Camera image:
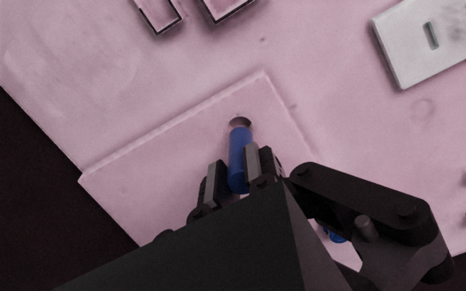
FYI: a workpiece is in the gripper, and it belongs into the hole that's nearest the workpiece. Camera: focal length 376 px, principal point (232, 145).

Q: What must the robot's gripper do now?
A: Shift the workpiece 1.8 mm towards the camera. Then push it straight in.
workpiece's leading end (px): (240, 137)
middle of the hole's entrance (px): (240, 128)
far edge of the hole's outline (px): (240, 139)
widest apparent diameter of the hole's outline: 25 px
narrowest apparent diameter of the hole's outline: 23 px
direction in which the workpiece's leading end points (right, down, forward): [0.00, -0.49, 0.87]
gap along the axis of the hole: 8.8 mm
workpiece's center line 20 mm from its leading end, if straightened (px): (240, 153)
